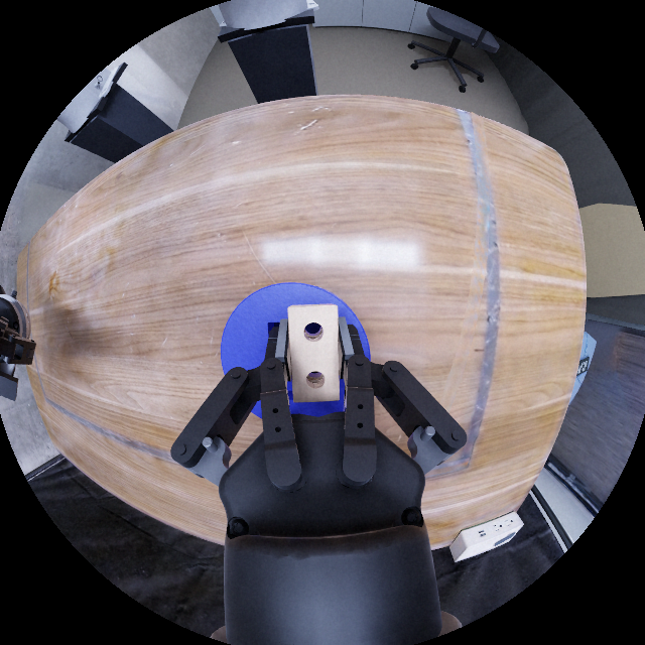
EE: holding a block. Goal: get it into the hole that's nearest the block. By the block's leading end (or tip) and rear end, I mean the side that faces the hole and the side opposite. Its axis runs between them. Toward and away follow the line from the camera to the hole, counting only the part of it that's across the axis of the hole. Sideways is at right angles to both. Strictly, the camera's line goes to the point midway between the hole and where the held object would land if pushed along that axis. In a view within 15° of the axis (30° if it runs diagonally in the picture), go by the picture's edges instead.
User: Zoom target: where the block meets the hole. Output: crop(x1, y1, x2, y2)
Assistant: crop(200, 240, 410, 450)
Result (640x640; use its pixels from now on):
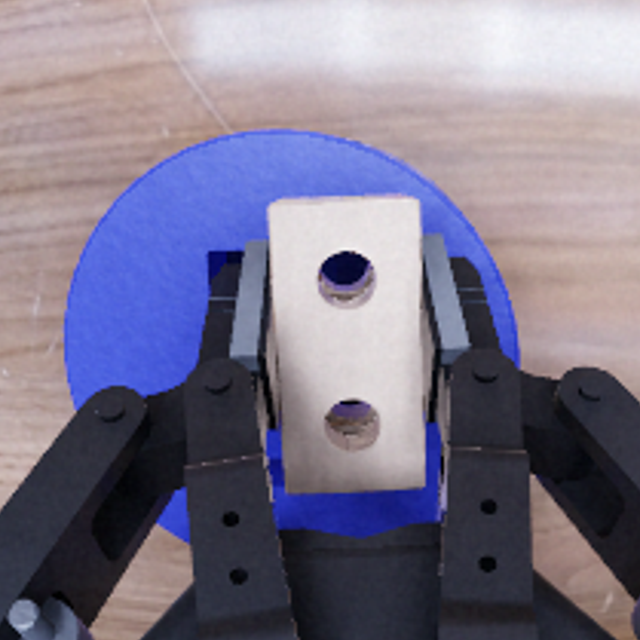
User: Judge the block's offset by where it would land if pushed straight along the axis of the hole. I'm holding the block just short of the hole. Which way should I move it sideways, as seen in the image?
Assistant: Left.
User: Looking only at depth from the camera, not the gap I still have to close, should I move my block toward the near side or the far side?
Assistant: Toward the far side.
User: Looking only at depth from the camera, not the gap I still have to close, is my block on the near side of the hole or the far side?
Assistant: It's on the near side.
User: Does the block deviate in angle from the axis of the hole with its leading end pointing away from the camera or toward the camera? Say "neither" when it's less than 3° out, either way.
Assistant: away
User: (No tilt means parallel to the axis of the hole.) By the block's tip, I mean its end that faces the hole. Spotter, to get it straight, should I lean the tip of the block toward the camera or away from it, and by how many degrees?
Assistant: Toward the camera, 5.0°
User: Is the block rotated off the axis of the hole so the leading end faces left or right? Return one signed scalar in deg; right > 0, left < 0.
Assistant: -5.5
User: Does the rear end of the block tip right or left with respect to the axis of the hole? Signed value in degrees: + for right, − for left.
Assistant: 5.5
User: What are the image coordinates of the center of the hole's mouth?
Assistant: (277, 373)
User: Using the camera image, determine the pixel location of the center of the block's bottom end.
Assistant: (346, 323)
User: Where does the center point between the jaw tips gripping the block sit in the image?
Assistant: (345, 287)
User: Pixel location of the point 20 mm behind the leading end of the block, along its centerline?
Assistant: (348, 343)
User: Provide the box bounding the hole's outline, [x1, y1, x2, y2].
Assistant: [206, 246, 347, 486]
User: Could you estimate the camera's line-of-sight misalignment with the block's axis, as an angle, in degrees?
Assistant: 12.2
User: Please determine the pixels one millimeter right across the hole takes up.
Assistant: 4.0
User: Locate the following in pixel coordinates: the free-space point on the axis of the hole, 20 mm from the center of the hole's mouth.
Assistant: (260, 400)
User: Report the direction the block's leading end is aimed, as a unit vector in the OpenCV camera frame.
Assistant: [-0.06, -0.11, 0.99]
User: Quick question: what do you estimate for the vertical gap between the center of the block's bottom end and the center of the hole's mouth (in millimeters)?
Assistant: 4
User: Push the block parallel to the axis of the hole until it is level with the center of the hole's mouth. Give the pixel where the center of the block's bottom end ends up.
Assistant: (347, 319)
